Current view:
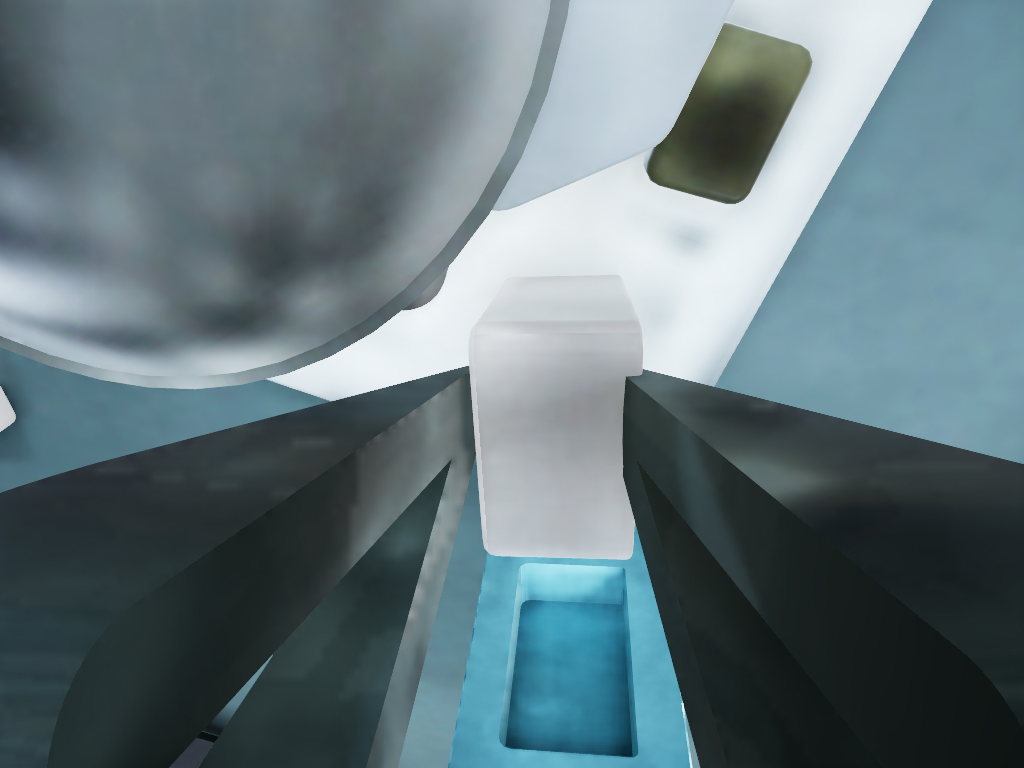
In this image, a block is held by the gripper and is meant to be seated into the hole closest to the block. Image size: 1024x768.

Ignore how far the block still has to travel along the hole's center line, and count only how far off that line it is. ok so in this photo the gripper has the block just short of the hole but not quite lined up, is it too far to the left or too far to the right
too far to the left

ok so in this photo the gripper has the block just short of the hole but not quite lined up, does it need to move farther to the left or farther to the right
farther to the right

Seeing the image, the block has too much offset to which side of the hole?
The left

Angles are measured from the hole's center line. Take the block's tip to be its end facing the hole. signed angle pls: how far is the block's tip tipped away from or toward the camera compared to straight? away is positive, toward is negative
-6.1°

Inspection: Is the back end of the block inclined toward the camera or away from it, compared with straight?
The back end is inclined 6.1° away from the camera.
